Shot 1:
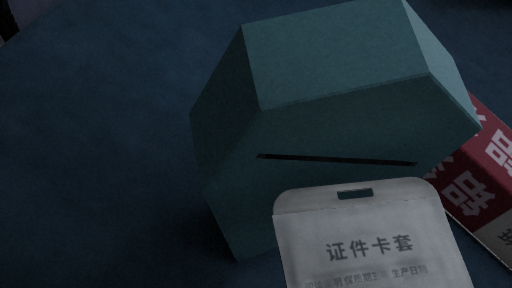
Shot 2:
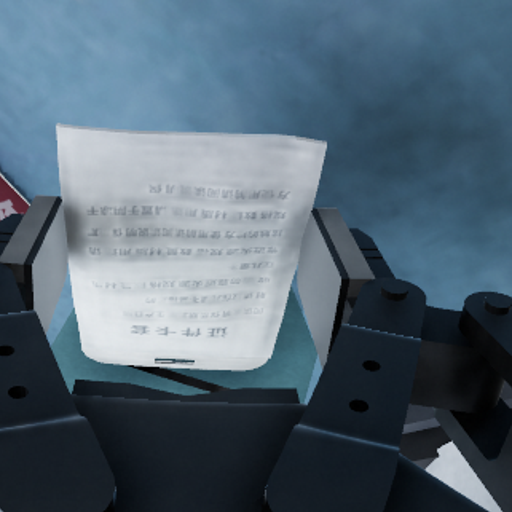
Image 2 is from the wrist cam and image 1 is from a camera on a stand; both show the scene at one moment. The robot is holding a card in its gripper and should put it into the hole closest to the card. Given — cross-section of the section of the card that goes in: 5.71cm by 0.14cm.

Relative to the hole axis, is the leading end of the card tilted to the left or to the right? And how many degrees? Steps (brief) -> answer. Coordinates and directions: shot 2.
Leading end at (175, 367)
50 mm back along its center line: (181, 272)
If it were straight, that would be at (180, 270)
The difference has a component of 1.9 px to the right
At about 3.96 px/mm, that's 1.9 / 3.96 = 0.5 mm
Its rear end leans asin(0.5 / 50) = 1° that way, so its leading end points to the left
=> 1° left
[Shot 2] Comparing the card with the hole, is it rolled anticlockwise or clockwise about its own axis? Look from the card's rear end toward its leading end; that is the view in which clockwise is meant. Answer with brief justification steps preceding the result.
Across its leading end, its midline runs from (98, 362) to (251, 369)
Matched to the hole, that would run from (104, 343) to (248, 389)
So it's rolled about 18° anticlockwise
=> Anticlockwise
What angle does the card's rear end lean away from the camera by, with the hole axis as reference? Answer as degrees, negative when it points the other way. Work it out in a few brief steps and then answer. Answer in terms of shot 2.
If it were straight, the card would be seen about 30° from end-on
It's seen about 29° from end-on
Its rear end leans 30 - 29 = 1° nearer to the camera, so its leading end points further from the camera
=> -1
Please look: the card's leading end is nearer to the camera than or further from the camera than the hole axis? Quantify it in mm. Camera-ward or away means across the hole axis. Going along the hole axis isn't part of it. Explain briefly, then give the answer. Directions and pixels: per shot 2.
Shot 2: leading end at (175, 367), hole at (174, 376)
Shot 1: leading end at (351, 182), hole at (342, 160)
Let g be the gap along the axis, d the offset away from shot 2's camera, and s the offset to the right in shot 2
s ≈ 0.0 mm
In shot 2 it looks 3.0 mm out along the axis: 0.48 g + 0.88 d = 3.0
In shot 1 it looks 8.0 mm out along the axis: 0.9 g + 0.41 d - 0.15 s = 8.0
Solving: g = 9.8 mm, d = -1.9 mm
=> 1.9 mm nearer
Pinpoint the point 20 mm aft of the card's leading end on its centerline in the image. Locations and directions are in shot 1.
(366, 238)
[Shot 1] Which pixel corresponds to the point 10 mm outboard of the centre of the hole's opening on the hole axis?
(349, 186)
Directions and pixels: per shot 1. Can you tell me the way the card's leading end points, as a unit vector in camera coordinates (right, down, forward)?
[-0.18, -0.85, 0.50]
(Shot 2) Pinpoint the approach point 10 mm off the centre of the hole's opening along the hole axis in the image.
(175, 361)
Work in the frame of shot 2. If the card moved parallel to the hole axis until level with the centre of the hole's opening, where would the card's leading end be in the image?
(174, 381)
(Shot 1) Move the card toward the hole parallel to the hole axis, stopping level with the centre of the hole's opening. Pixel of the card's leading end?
(343, 157)
